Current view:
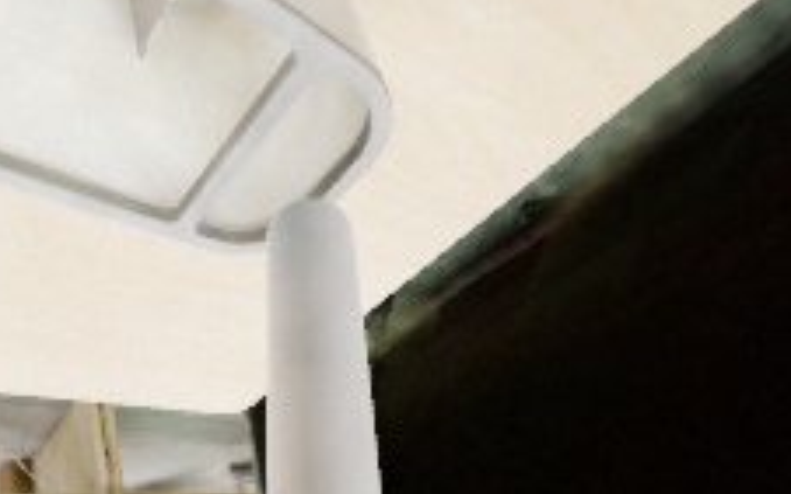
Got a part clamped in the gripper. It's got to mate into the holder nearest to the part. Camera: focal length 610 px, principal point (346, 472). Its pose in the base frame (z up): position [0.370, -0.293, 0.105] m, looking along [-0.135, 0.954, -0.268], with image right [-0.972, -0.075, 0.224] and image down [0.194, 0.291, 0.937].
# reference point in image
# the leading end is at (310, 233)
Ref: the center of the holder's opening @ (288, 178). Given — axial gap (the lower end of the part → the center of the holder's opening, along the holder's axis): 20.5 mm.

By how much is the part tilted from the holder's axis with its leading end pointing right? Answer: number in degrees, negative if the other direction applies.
8

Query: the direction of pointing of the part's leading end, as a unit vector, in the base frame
[-0.17, 0.22, -0.96]

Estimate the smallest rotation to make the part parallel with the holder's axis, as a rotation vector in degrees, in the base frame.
[-13, -10, 0]

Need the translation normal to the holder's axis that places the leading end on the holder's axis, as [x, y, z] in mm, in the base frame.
[2.3, 0.9, 0.0]

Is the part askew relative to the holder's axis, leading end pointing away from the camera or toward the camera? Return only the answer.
Away

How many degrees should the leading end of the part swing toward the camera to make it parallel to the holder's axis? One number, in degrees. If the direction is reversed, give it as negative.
14

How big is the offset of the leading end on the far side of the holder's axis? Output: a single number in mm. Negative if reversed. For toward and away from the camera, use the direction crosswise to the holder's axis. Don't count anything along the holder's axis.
-0.5

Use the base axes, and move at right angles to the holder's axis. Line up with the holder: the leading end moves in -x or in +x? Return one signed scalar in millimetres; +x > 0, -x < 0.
2.3

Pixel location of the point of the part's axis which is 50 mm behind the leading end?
(317, 373)

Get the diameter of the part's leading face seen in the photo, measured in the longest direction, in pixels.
86 px

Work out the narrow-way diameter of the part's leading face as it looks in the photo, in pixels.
71 px

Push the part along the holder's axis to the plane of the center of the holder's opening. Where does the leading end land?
(295, 175)

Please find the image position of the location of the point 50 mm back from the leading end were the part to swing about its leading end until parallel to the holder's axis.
(350, 392)
